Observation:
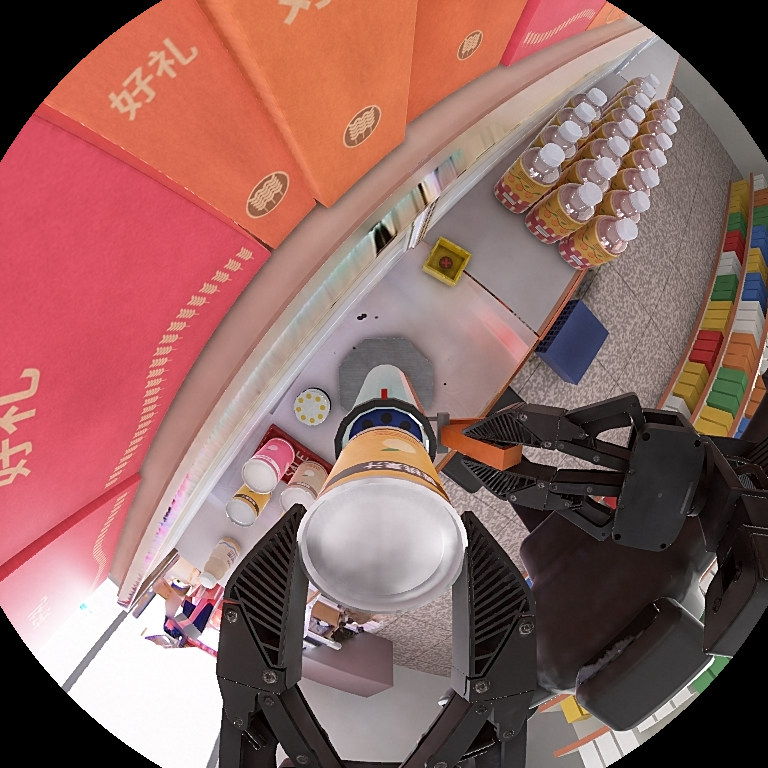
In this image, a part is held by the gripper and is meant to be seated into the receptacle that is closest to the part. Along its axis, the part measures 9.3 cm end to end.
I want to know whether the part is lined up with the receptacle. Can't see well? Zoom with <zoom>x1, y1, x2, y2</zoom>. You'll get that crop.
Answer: <zoom>230, 360, 510, 640</zoom>
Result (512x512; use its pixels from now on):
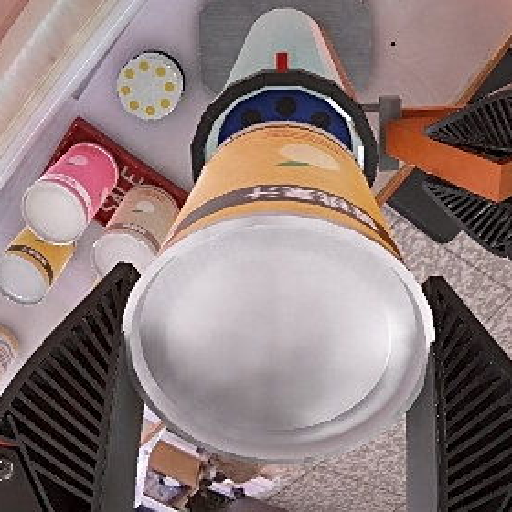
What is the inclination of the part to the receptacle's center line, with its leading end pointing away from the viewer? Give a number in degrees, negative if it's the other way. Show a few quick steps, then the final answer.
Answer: If it were straight, the part would be seen about 26° from end-on
It's seen about 19° from end-on
Its back end leans 26 - 19 = 7° toward the viewer, so its leading end points away from the viewer
Answer: 7
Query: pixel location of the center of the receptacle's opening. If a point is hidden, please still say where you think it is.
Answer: (284, 163)
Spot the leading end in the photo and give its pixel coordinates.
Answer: (282, 205)
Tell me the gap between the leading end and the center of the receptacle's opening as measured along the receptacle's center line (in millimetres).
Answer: 39.7 mm
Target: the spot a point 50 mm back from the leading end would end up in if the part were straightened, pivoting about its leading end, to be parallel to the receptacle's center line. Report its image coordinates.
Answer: (281, 286)
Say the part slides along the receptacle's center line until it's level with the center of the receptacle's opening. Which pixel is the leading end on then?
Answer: (283, 163)
